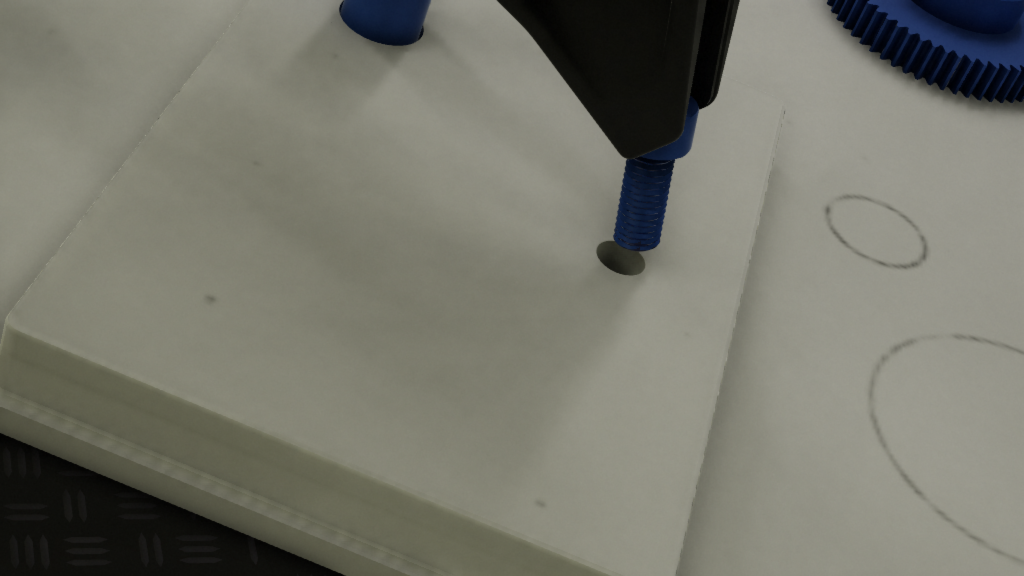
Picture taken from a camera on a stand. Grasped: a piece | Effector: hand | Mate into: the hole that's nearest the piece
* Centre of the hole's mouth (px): x=621, y=257
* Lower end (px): x=636, y=239
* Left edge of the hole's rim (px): x=597, y=246
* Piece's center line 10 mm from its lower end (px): x=645, y=191
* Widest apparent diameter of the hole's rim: 51 px
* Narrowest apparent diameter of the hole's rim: 29 px
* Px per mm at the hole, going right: 5.7
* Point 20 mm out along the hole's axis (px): x=661, y=170
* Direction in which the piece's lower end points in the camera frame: [-0.12, 0.82, 0.56]
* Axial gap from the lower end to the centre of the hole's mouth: 3.9 mm
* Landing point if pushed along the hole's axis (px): x=628, y=256
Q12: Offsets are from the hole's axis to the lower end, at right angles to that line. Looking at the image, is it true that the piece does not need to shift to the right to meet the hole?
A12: Yes
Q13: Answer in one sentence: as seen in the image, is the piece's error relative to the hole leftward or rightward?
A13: Its error is rightward.
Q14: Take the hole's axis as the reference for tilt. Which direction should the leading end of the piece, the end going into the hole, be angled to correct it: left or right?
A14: left
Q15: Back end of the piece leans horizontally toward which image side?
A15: Left
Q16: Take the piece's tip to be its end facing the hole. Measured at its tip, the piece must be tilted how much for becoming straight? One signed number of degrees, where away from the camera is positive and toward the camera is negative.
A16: +2°
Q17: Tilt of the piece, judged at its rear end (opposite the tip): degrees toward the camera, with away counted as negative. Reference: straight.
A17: -2°
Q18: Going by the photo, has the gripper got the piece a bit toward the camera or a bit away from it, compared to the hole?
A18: A bit away from the camera, 1.4 mm.
